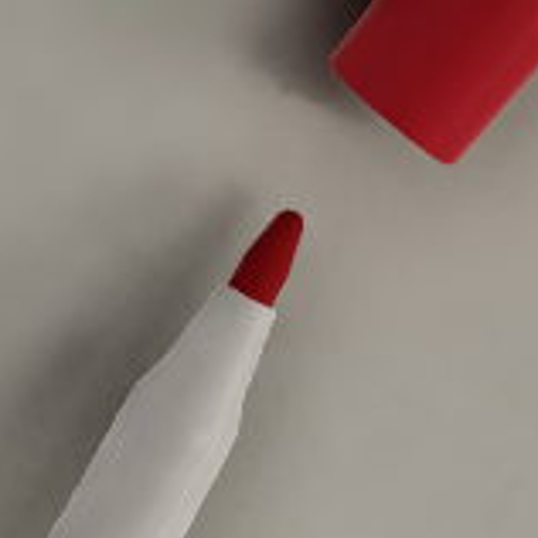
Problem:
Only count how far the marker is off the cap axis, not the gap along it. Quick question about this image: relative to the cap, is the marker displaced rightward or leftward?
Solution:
It's displaced leftward.
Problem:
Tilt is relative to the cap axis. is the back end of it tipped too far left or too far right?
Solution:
right
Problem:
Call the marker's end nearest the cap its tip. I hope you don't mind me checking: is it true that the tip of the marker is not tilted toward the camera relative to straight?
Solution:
Yes
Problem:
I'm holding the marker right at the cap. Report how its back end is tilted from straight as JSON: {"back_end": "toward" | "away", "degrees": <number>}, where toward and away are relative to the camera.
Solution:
{"back_end": "toward", "degrees": 7.9}
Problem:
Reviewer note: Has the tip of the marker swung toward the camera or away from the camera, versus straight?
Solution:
The tip has swung 7.9° away from the camera.
